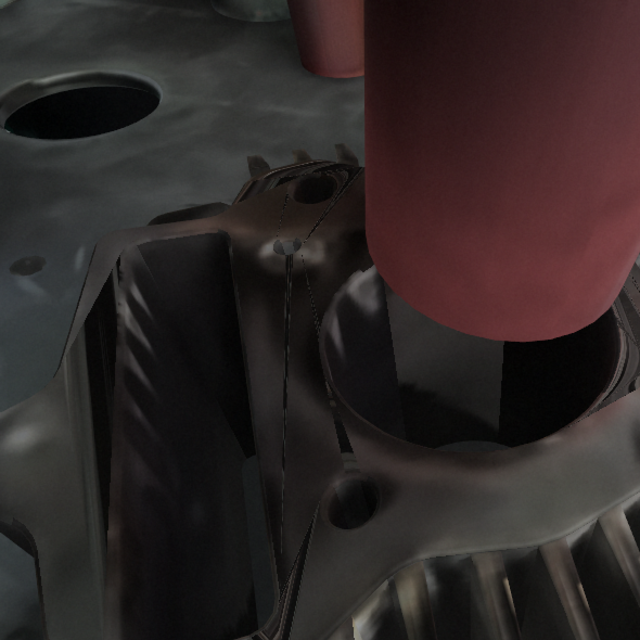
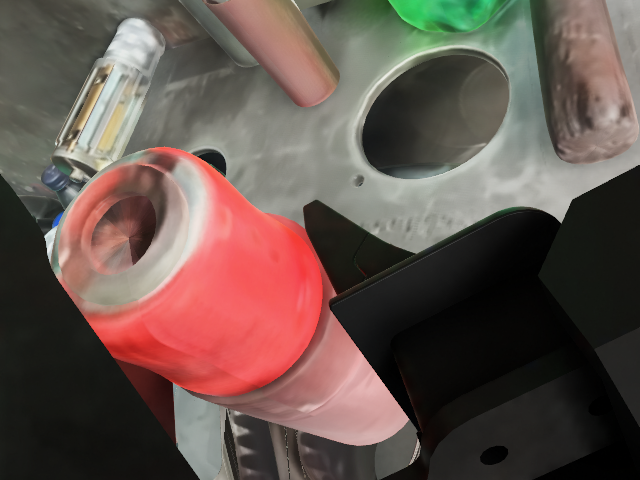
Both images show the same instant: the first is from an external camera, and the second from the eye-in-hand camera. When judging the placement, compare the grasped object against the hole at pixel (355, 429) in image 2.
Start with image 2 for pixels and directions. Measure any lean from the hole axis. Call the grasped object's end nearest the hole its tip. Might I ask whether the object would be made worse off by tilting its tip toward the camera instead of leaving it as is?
No

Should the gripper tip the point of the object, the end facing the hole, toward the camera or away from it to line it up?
Toward the camera

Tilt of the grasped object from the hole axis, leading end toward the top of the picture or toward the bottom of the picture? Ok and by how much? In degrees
up, 0.2°

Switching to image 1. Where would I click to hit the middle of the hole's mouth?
(474, 326)

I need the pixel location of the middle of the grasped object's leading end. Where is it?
(501, 238)

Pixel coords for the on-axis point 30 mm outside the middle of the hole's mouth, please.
(476, 167)

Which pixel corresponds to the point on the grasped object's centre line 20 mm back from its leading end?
(524, 142)

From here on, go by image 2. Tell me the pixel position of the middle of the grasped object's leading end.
(360, 380)

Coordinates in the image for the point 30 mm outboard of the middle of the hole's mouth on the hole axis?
(315, 411)

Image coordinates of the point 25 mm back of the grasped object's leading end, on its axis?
(337, 365)

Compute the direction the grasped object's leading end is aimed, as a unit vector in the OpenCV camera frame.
[0.35, 0.39, 0.85]

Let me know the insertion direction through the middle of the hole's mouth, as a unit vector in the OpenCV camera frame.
[0.48, 0.44, 0.76]

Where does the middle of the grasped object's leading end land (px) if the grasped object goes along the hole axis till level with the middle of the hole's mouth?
(366, 383)

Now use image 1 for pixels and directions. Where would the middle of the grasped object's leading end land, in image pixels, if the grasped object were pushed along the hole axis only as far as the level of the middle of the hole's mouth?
(500, 262)

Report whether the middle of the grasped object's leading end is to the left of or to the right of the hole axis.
right
